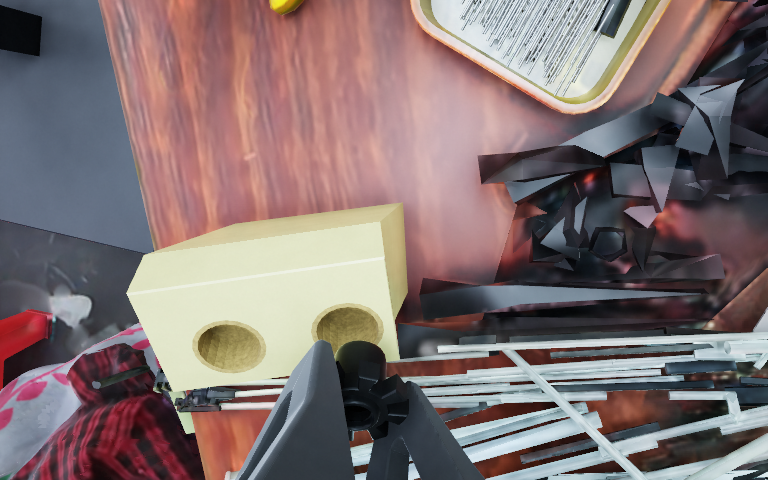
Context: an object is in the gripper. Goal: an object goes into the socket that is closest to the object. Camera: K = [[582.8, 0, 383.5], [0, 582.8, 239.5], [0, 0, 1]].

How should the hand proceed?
Swing the object's back end 7° right and 3° toward the camera, pivoting on its leading end. Shift the object 3 mm left and 2 mm away from the camera. Then push it straight in.
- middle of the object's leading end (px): [360, 355]
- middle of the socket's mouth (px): [347, 331]
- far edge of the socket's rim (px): [348, 353]
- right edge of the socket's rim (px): [378, 329]
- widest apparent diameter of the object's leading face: 51 px
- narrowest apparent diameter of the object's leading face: 34 px
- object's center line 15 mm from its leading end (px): [356, 401]
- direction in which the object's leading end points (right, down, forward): [0.05, -0.60, 0.80]
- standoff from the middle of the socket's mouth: 13 mm
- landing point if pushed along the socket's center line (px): [359, 324]
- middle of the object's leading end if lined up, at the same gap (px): [348, 362]
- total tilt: 8°
